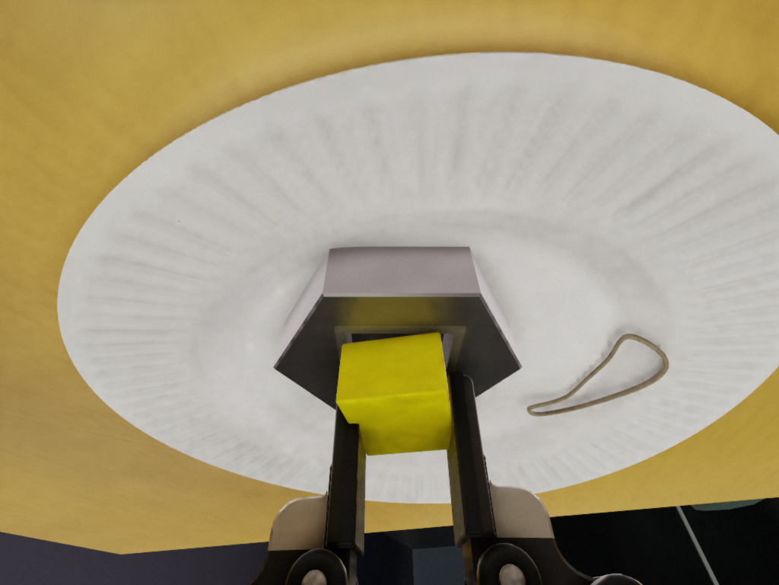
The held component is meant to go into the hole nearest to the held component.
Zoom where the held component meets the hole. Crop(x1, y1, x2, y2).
crop(280, 270, 510, 500)
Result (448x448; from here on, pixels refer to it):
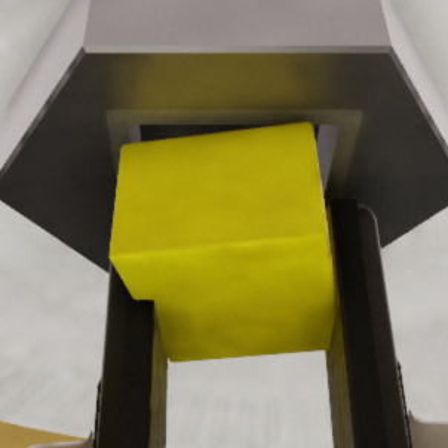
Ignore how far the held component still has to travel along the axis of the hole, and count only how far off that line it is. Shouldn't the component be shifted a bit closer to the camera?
No
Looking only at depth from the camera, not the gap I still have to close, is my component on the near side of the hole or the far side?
It's on the near side.
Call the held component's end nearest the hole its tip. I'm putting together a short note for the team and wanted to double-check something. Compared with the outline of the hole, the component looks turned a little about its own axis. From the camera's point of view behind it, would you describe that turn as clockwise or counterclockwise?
Counterclockwise
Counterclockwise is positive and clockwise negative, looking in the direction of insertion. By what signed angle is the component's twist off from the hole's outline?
+11°
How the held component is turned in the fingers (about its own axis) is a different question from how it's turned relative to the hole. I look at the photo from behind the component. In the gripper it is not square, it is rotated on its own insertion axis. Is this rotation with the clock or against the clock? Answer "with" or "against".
against
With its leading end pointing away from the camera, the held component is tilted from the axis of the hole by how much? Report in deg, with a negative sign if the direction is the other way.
2
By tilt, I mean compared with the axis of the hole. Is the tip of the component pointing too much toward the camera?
No
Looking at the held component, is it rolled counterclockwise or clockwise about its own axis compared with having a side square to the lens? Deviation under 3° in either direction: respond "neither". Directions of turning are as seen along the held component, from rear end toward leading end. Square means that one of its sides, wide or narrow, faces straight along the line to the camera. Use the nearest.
counterclockwise
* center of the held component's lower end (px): (234, 197)
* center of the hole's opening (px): (230, 193)
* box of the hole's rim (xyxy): [127, 124, 340, 248]
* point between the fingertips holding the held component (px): (242, 245)
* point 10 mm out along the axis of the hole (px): (232, 254)
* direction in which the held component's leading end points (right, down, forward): [0.00, -0.70, 0.71]
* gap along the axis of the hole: 2 mm
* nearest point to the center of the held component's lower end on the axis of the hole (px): (231, 204)
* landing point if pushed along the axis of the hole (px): (234, 185)
